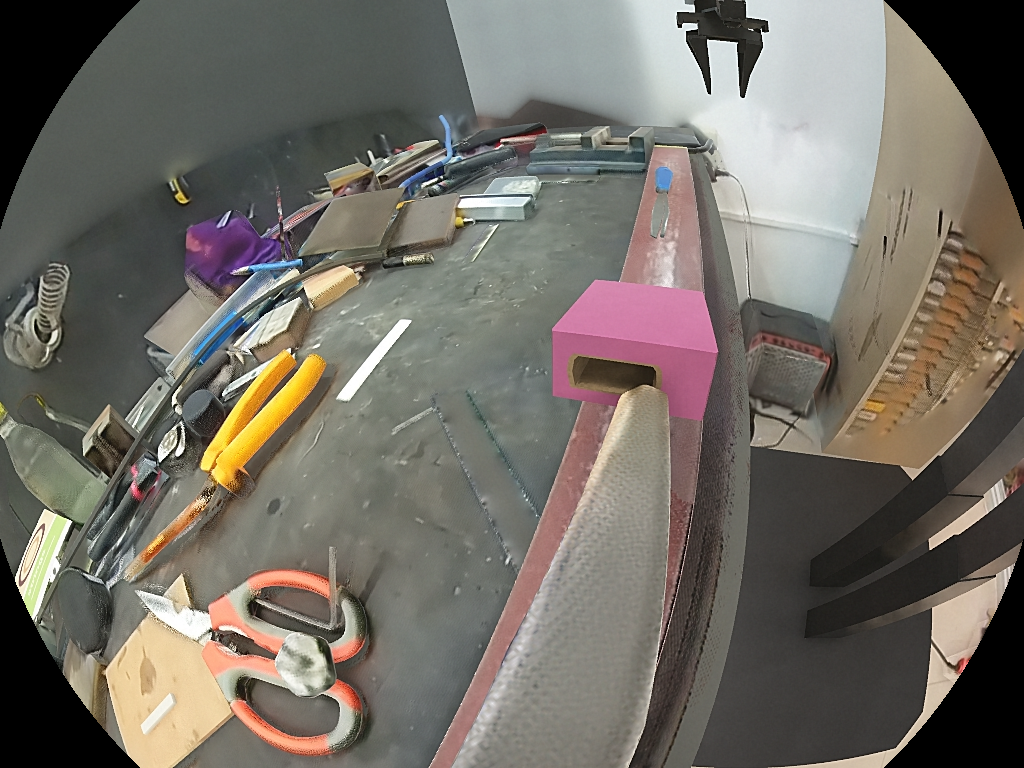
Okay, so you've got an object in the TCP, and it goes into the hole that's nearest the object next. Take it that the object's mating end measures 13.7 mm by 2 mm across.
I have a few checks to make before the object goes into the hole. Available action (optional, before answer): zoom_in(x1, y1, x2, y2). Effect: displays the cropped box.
zoom_in(530, 300, 850, 620)
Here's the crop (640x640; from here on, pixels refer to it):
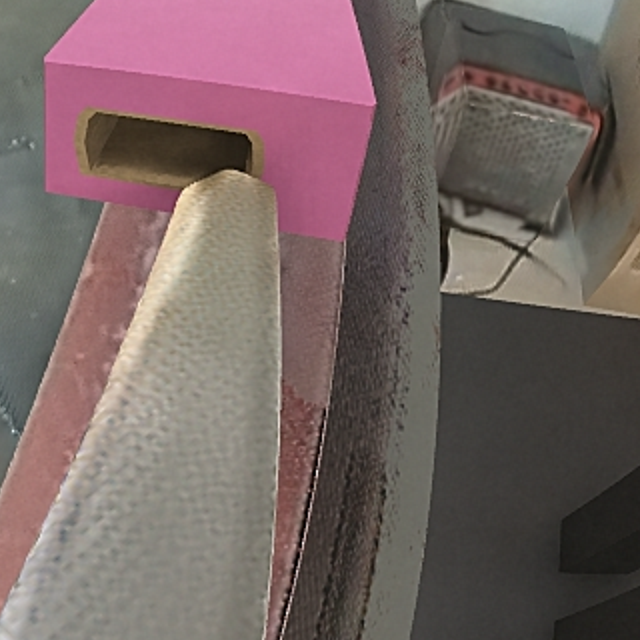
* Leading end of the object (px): (238, 175)
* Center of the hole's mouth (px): (167, 153)
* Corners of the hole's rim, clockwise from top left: (85, 110), (257, 135), (247, 197), (83, 171)
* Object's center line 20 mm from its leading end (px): (219, 289)
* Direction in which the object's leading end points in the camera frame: [0.39, -0.49, 0.78]
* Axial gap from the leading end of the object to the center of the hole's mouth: 1.8 mm
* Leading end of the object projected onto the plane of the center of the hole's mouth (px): (240, 167)
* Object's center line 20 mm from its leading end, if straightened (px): (217, 286)
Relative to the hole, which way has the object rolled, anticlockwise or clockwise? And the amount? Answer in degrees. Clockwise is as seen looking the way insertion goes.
0°
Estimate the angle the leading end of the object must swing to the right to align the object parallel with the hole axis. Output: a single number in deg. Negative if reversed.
1
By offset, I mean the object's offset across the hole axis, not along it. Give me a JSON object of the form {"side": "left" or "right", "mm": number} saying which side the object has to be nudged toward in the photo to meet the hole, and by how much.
{"side": "left", "mm": 8.4}
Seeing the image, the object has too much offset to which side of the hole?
The right
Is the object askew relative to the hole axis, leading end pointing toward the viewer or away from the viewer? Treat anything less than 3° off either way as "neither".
neither
